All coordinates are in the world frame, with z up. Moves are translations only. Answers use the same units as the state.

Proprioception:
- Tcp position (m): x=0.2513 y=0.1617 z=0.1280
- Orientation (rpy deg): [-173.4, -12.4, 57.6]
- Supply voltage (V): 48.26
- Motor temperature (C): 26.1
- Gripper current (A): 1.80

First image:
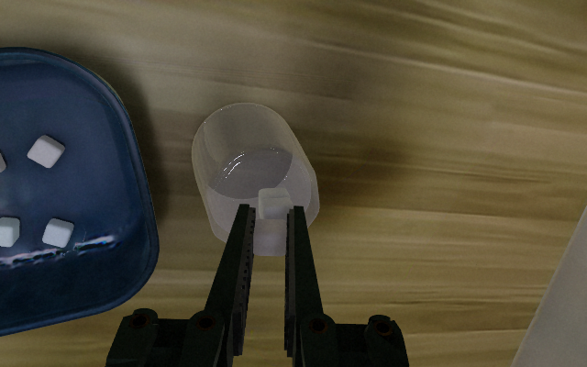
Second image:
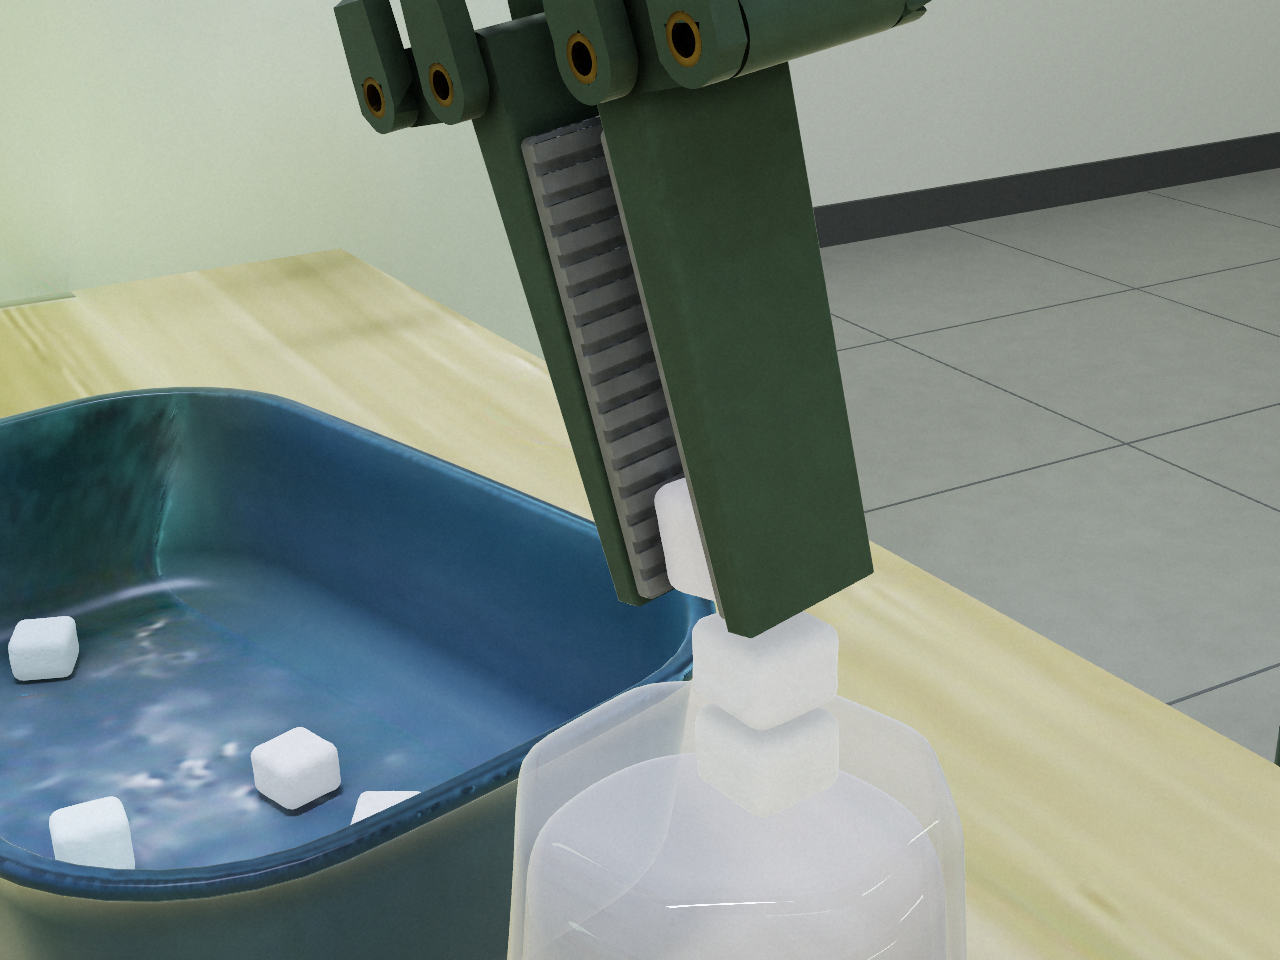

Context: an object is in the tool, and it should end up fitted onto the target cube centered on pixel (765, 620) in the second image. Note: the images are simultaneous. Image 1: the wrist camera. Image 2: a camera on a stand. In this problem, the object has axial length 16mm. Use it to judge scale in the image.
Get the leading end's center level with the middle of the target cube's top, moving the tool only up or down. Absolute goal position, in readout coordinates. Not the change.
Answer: x=0.2513 y=0.1617 z=0.1246
